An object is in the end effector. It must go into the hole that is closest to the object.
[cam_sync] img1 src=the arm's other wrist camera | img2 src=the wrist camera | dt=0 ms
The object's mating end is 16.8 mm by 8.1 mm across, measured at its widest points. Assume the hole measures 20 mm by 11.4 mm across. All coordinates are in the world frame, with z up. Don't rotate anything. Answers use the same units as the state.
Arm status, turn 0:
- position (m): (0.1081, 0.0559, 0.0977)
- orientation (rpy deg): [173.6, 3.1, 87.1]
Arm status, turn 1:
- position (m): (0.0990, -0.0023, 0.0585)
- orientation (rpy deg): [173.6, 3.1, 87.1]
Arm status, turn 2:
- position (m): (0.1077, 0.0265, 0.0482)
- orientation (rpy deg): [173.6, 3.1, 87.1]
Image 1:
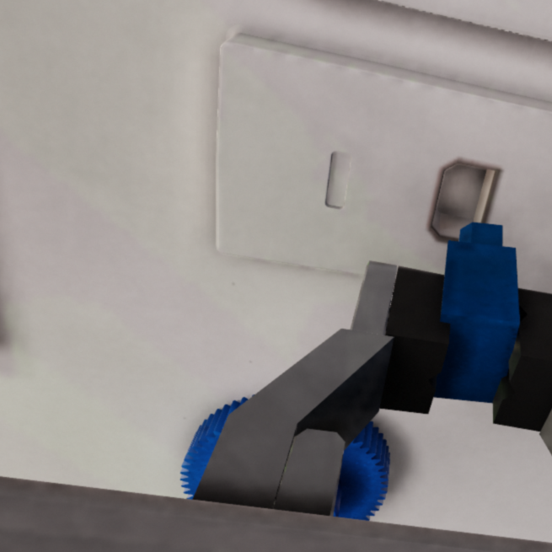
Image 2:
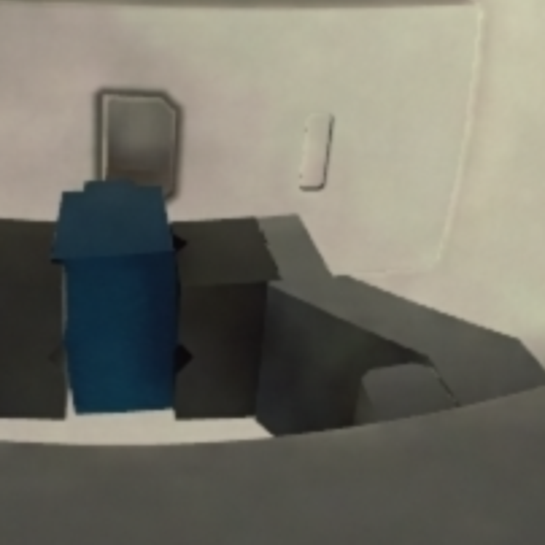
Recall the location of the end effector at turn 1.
(0.0990, -0.0023, 0.0585)
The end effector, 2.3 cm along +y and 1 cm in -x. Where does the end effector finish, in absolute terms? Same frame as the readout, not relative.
(0.0977, 0.0495, 0.0482)
